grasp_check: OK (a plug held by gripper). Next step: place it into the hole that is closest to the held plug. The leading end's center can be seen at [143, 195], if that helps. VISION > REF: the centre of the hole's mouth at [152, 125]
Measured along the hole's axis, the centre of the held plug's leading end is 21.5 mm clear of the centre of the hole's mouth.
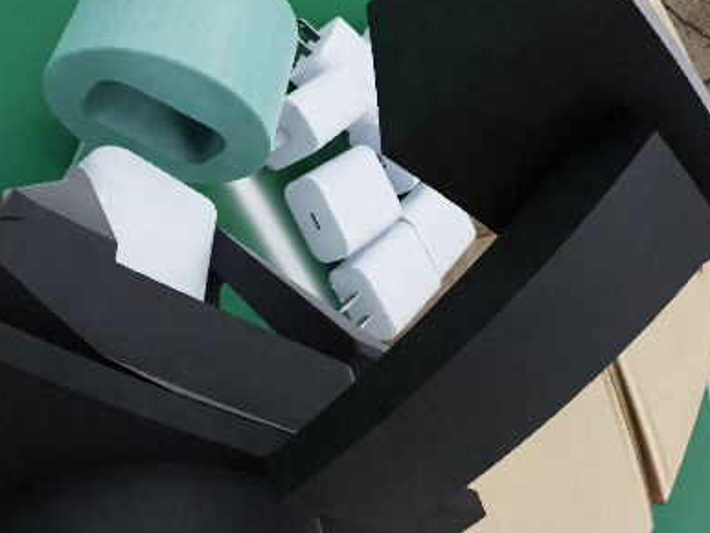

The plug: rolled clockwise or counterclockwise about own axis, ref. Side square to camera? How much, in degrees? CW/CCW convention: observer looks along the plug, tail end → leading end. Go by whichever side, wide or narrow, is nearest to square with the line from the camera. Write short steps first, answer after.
Across its leading end, its midline runs from [82, 159] to [199, 227]
Square to the camera, that would run from [72, 178] to [213, 211]
So it's rolled about 26° clockwise
Answer: Clockwise, 26 deg
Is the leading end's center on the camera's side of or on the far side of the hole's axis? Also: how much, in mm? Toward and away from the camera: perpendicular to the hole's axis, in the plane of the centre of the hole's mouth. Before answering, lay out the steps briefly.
Leading end at [143, 195], hole at [152, 125]
Gap along the axis ≈ 21.5 mm
Pushed straight in, it lands at [165, 132]
Its miss has a component of 2.7 px away from the camera
Scale that way ≈ 1.55 px/mm
Offset = 2.7 / 1.55 = 1.7 mm
Answer: Far side, 1.7 mm
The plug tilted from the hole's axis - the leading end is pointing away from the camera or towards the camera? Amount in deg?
Away, 16 deg
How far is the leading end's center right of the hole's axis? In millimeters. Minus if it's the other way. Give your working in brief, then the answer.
Leading end at [143, 195], hole at [152, 125]
Gap along the axis ≈ 21.5 mm
Pushed straight in, it lands at [165, 132]
Its miss has a component of 14.5 px right
Scale that way ≈ 3.32 px/mm
Offset = 14.5 / 3.32 = 4.4 mm
Answer: 4.4
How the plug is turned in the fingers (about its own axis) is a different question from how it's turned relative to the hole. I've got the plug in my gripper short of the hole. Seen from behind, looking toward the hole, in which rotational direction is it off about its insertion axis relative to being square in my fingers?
Clockwise
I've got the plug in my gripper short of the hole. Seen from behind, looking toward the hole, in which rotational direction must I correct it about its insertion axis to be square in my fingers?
Counter-clockwise
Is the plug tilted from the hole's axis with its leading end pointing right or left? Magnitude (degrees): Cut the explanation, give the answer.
Left, 5 deg
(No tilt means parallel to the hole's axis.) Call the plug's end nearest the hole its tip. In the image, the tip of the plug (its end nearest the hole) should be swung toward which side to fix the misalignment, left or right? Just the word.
right
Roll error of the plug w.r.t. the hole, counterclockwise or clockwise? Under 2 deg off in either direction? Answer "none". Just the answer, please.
Clockwise
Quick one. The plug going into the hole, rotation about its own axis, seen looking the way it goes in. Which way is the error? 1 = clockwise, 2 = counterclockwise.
1
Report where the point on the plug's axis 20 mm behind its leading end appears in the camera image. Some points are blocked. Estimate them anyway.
[129, 251]
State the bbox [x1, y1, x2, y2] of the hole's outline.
[81, 80, 227, 164]
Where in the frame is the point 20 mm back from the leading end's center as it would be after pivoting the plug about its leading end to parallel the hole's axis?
[120, 257]
